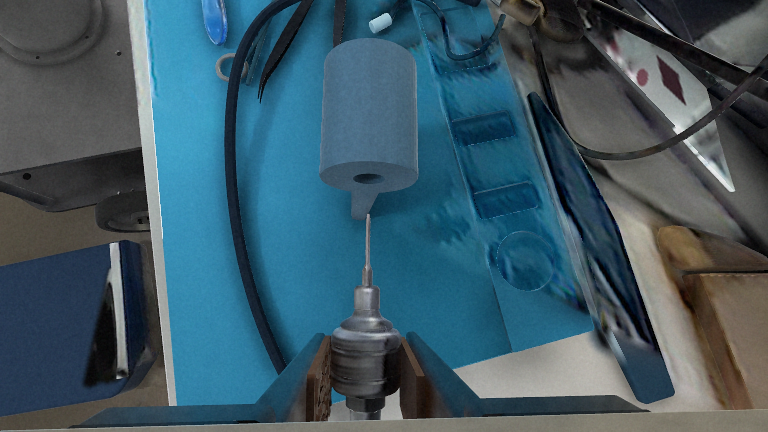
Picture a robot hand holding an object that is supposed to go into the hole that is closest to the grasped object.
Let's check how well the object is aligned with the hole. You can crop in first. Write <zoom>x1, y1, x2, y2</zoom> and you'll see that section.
<zoom>250, 140, 430, 320</zoom>
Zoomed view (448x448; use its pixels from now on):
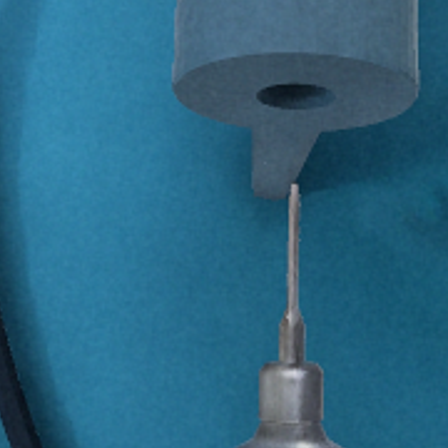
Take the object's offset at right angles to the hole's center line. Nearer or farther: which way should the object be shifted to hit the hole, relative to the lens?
Farther
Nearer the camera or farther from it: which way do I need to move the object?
Farther from it.
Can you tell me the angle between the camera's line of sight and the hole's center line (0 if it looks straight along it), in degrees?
71
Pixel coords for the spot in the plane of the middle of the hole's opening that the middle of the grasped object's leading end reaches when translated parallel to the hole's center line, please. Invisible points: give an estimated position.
(296, 90)
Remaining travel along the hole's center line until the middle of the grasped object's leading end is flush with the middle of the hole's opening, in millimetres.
14.3 mm
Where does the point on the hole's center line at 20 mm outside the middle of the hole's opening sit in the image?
(294, 224)
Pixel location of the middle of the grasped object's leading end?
(294, 182)
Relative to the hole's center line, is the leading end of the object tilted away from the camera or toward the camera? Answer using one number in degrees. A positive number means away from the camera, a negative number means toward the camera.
-8
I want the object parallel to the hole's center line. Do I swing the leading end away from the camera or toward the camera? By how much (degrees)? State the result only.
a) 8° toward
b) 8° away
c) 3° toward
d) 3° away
b
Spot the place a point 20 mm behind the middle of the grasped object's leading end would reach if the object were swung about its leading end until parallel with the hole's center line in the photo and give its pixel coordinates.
(292, 318)
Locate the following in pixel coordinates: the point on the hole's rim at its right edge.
(336, 97)
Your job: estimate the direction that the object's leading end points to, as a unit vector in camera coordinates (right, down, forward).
[0.01, -1.00, 0.09]
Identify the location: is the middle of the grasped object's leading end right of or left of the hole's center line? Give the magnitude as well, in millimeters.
0.0 mm
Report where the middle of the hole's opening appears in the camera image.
(295, 97)
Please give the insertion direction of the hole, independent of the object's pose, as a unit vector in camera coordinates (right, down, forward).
[0.00, -0.97, 0.23]
